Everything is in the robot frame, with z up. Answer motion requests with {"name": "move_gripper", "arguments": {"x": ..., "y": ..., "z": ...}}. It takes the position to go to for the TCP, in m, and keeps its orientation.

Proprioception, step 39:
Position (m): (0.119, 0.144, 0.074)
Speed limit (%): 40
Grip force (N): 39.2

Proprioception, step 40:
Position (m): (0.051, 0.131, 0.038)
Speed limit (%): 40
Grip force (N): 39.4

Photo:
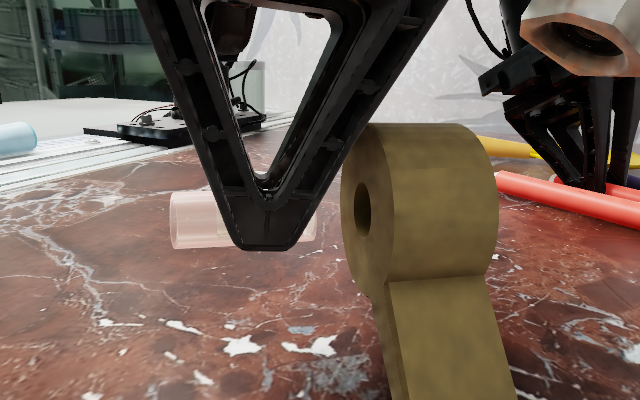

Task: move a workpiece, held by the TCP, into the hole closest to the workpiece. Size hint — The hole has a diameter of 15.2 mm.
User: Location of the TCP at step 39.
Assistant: (0.119, 0.144, 0.074)
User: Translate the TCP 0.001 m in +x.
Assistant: {"name": "move_gripper", "arguments": {"x": 0.052, "y": 0.131, "z": 0.038}}
